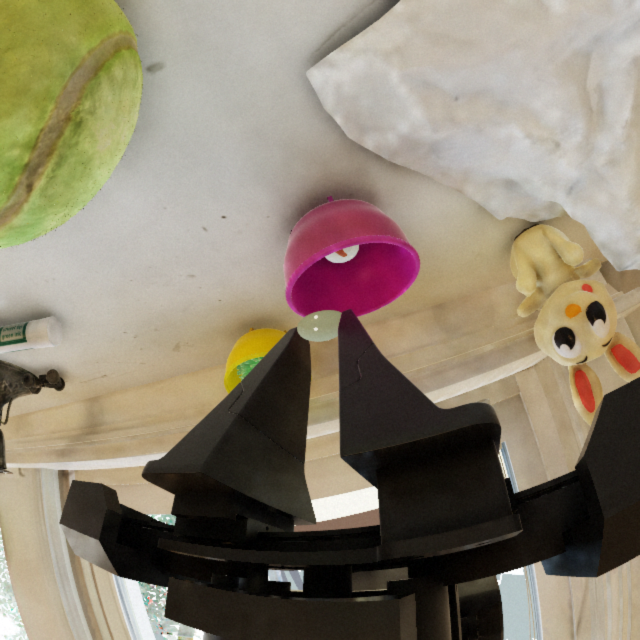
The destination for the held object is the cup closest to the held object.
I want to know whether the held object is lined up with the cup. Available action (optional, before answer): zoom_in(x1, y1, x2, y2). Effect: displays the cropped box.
zoom_in(150, 60, 490, 400)
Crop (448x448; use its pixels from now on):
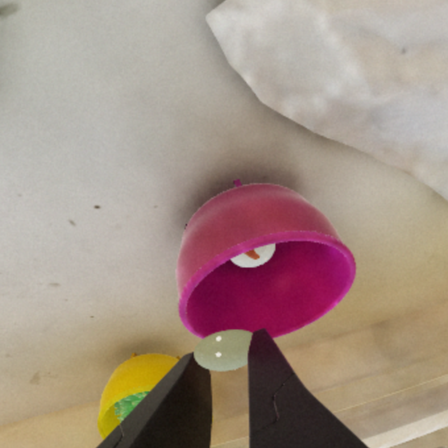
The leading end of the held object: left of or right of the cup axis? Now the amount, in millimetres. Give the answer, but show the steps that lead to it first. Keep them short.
Leading end at (225, 341), cup at (271, 299)
Gap along the axis ≈ 11.1 mm
Pushed straight in, it lands at (217, 310)
Its miss has a component of 54.5 px left
Scale that way ≈ 3.17 px/mm
Offset = 54.5 / 3.17 = 17.2 mm
Answer: left, 17.2 mm
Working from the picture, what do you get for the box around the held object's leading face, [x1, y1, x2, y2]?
[193, 326, 256, 355]
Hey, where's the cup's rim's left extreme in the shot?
(189, 323)
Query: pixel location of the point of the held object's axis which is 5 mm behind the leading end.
(228, 356)
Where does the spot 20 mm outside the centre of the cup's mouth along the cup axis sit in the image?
(289, 354)
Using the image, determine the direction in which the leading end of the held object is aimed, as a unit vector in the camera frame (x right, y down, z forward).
[-0.17, -0.89, 0.41]
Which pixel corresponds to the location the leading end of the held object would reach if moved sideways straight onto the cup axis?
(281, 329)
